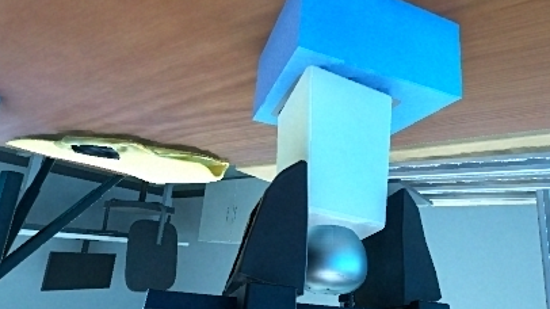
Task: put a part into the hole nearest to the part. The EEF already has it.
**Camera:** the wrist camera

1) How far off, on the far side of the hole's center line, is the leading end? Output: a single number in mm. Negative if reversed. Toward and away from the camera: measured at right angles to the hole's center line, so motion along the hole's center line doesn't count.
-14
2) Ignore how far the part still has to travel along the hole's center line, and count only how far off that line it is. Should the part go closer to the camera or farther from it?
Farther
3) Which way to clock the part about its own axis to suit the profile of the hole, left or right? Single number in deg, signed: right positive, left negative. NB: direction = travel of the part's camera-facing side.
-1
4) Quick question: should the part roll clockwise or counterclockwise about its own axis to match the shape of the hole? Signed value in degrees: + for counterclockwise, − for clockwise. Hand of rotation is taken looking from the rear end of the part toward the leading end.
1
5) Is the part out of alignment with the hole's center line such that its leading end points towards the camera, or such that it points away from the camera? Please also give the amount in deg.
Away, 15°
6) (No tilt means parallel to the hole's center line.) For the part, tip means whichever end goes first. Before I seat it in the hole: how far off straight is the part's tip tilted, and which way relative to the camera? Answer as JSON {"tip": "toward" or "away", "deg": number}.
{"tip": "away", "deg": 15}
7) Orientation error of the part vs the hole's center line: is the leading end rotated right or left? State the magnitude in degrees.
Left, 1°
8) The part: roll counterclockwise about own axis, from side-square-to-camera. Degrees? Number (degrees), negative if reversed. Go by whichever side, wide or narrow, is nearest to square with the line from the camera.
-26
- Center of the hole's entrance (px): (331, 108)
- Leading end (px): (332, 106)
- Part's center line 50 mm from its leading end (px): (327, 219)
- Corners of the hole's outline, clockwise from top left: (305, 77), (394, 102), (350, 131), (276, 114)
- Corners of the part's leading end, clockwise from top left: (308, 61), (393, 95), (349, 140), (277, 116)
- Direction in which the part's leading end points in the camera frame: [0.05, -0.88, 0.48]
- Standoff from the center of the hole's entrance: 6 mm
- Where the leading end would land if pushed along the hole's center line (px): (333, 94)
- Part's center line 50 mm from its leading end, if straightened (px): (326, 227)
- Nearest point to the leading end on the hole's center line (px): (331, 120)
